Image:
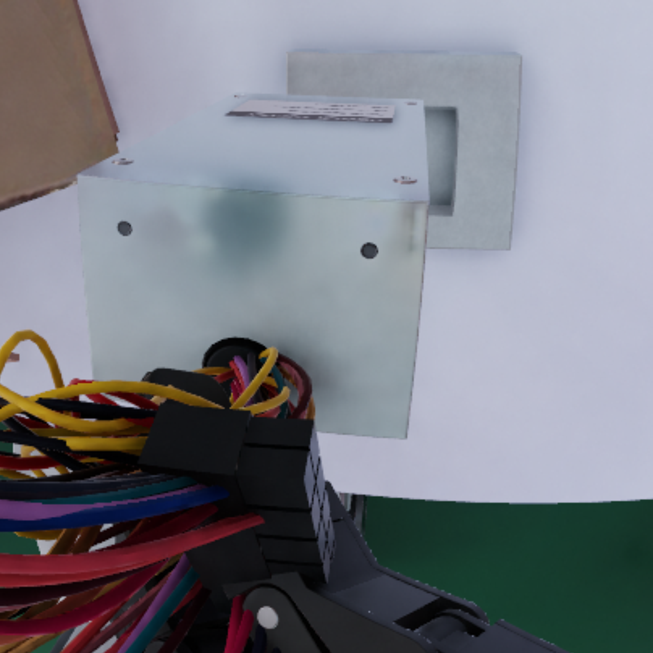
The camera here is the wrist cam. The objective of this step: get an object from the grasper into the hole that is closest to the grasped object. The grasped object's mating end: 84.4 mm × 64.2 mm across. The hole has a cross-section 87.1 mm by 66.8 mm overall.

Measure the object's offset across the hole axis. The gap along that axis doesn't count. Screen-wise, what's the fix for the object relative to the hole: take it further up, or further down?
Take it further down on the screen.

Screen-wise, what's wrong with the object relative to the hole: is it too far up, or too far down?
It's too far up on the screen.

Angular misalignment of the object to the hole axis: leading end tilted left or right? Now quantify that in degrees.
0°

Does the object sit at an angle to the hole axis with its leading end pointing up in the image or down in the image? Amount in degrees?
0°

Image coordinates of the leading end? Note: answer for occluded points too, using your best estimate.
[326, 166]

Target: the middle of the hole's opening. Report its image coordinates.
[383, 160]

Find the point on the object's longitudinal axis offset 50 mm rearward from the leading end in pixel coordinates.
[308, 198]

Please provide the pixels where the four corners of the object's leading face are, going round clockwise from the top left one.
[235, 92], [423, 99], [415, 239], [235, 227]

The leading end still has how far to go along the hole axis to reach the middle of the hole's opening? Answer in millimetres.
Unclear from nearly end-on: probably 83 to 125 mm. A look from the side would settle it.

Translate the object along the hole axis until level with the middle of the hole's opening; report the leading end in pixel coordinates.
[347, 124]

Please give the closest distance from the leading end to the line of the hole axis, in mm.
30.4 mm
